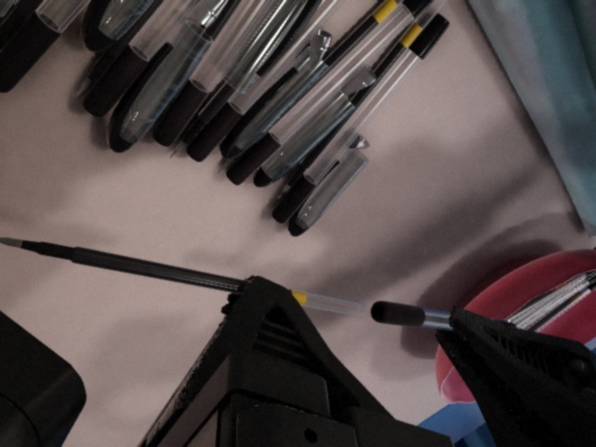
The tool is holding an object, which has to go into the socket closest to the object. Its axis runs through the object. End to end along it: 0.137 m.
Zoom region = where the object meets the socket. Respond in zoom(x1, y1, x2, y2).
zoom(310, 260, 410, 360)
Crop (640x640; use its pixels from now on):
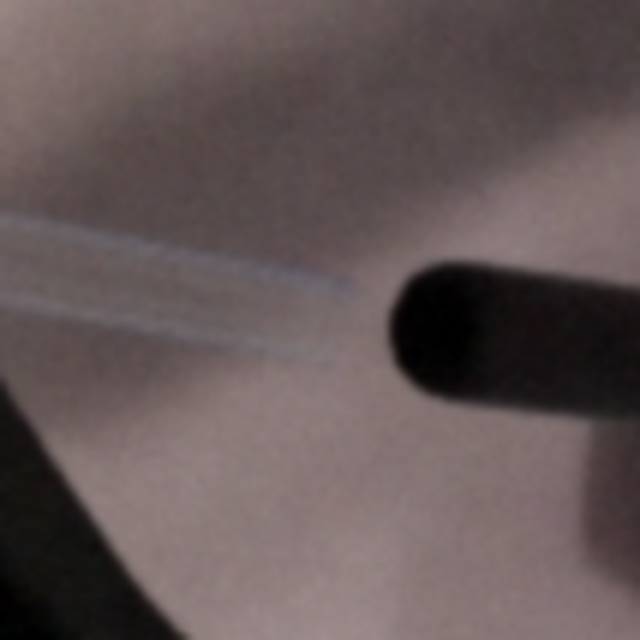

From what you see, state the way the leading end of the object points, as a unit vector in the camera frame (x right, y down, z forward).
[0.81, 0.24, 0.54]

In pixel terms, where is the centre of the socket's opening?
[436, 328]

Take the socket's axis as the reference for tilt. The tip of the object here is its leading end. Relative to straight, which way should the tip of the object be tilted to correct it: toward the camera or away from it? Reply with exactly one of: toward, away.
away

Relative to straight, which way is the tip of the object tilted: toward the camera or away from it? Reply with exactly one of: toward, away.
toward

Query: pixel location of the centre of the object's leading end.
[341, 324]

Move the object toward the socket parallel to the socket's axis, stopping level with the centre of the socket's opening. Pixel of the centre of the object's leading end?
[431, 338]

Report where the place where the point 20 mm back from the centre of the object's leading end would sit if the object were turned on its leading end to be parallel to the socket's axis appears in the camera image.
[116, 286]

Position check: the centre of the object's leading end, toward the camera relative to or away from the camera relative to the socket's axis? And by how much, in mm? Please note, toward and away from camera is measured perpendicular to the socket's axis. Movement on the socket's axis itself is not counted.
0 mm

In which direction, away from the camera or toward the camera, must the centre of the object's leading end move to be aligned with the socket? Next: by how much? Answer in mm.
0 mm

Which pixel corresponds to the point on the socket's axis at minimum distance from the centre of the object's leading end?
[346, 313]

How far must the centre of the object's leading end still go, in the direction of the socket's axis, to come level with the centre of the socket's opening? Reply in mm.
9 mm
